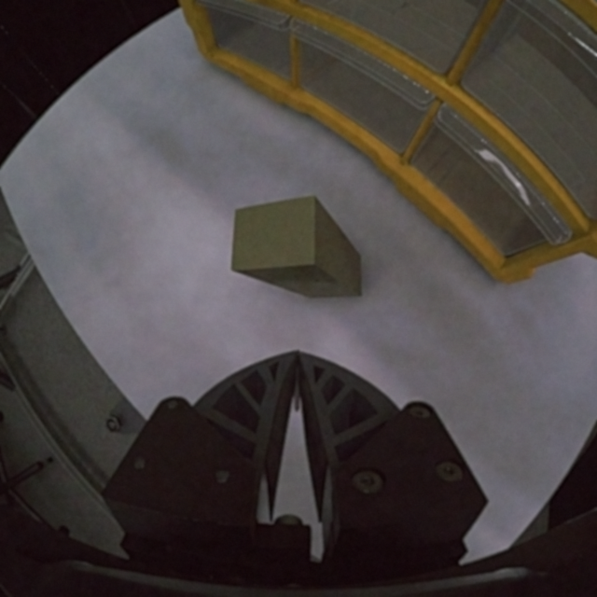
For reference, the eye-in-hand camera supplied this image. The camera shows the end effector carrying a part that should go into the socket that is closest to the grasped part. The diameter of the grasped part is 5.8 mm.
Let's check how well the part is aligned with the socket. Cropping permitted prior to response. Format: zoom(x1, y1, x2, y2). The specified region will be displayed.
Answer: zoom(210, 240, 420, 450)
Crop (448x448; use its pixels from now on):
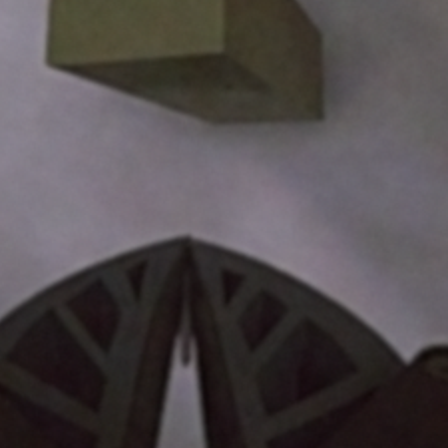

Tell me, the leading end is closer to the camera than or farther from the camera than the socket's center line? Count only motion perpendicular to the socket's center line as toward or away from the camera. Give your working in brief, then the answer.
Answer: Leading end at [187, 241], socket at [200, 64]
Gap along the axis ≈ 35.5 mm
Pushed straight in, it lands at [191, 57]
Its miss has a component of 7.3 px closer to the camera
Scale that way ≈ 1.1 px/mm
Offset = 7.3 / 1.1 = 6.6 mm
Final answer: Closer
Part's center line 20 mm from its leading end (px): [185, 344]
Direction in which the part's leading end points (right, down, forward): [0.02, -0.99, 0.12]
